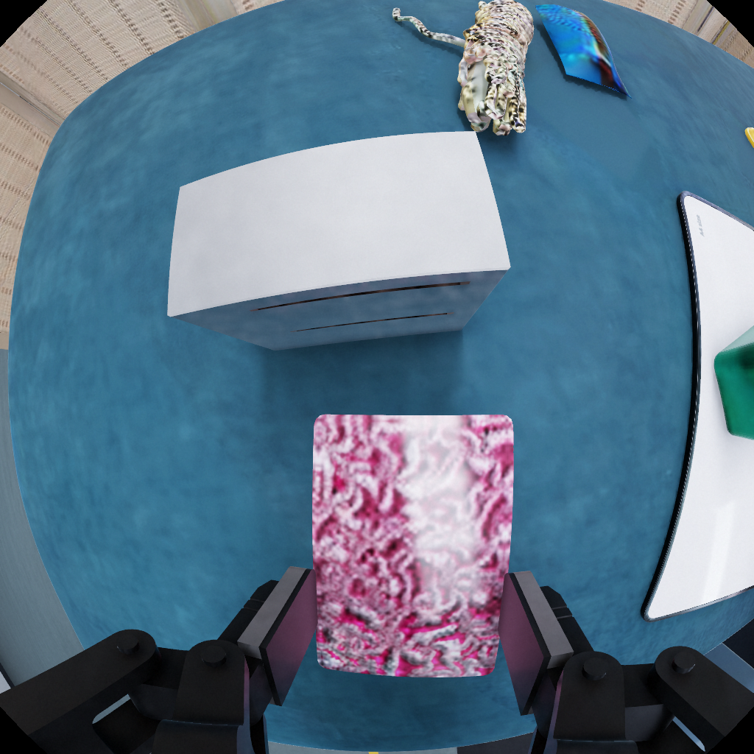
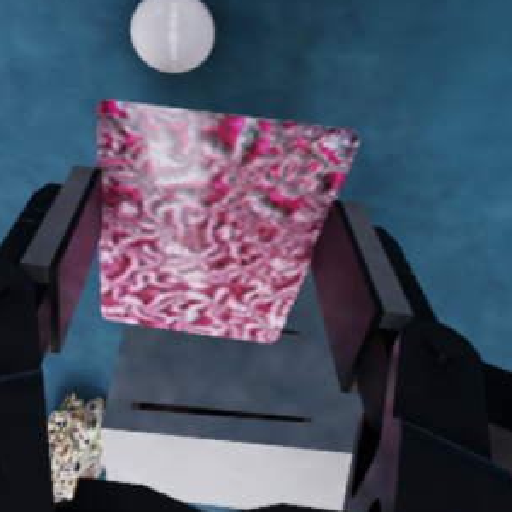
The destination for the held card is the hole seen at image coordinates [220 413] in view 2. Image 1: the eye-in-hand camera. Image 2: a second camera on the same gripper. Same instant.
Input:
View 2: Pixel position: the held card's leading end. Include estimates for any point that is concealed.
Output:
(188, 331)
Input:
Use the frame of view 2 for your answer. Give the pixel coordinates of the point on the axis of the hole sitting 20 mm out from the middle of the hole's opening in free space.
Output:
(224, 378)
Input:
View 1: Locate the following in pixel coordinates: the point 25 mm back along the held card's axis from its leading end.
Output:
(412, 505)
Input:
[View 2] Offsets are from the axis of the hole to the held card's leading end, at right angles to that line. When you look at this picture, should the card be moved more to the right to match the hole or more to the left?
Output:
right
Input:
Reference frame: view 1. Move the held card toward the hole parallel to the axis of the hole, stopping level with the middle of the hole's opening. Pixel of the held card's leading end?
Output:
(401, 295)
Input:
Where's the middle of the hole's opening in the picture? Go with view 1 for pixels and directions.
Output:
(354, 294)
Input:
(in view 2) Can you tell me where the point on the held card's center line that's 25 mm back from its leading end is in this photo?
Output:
(197, 285)
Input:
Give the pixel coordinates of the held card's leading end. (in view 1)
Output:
(413, 415)
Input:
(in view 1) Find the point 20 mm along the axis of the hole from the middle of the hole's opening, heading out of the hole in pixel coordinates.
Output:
(361, 367)
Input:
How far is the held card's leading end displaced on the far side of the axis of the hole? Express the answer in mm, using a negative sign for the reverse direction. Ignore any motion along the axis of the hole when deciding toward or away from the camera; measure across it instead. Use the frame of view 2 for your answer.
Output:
6.0
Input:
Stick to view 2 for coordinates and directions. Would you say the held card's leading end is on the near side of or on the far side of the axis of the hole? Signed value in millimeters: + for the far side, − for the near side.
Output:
6.0
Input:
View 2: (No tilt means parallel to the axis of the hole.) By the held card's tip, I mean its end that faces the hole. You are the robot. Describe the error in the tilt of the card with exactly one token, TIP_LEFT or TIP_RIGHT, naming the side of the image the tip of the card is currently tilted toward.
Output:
TIP_LEFT
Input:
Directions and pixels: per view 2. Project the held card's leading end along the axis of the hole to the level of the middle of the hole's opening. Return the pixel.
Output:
(186, 393)
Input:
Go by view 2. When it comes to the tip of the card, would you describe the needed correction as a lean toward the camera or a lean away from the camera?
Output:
Toward
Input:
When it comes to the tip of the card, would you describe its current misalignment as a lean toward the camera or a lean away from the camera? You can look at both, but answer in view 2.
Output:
Away
